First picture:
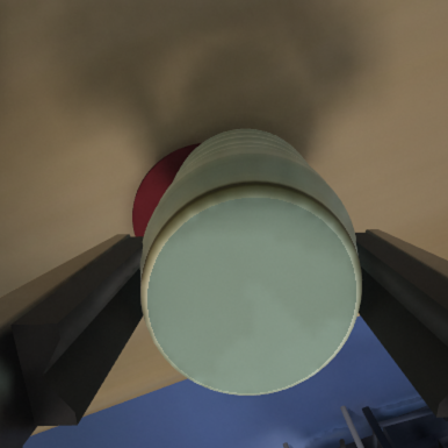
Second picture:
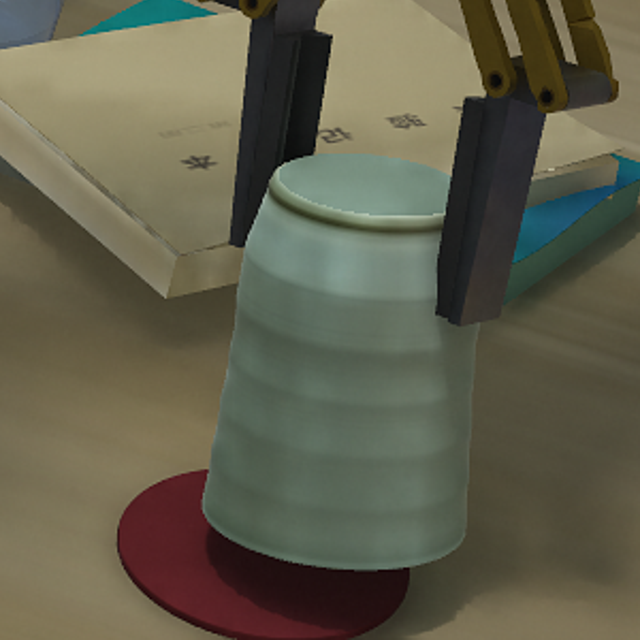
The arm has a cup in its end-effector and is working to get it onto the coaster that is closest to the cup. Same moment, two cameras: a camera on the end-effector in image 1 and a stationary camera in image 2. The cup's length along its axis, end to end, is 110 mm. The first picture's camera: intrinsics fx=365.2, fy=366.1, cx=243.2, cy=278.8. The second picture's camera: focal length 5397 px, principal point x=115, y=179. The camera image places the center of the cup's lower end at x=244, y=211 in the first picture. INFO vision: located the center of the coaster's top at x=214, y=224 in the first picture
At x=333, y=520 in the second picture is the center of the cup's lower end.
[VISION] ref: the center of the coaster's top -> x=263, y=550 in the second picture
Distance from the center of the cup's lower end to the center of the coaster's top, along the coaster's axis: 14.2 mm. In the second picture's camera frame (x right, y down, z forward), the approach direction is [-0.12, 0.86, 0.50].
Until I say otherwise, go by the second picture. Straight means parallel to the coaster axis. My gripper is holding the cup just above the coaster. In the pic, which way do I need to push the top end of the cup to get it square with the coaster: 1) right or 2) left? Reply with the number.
1

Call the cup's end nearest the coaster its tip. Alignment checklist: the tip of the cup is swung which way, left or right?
right

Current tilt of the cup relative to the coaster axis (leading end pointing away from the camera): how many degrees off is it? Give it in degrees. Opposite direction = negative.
-11

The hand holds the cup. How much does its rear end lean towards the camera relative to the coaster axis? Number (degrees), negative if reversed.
-11
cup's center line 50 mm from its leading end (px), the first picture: x=247, y=238
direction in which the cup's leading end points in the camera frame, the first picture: [-0.03, -0.39, 0.92]
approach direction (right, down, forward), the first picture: [-0.17, -0.51, 0.85]
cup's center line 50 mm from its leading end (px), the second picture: x=353, y=369
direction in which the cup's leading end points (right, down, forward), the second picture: [-0.11, 0.94, 0.32]
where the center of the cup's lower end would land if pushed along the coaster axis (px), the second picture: x=326, y=558
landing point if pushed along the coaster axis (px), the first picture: x=239, y=202
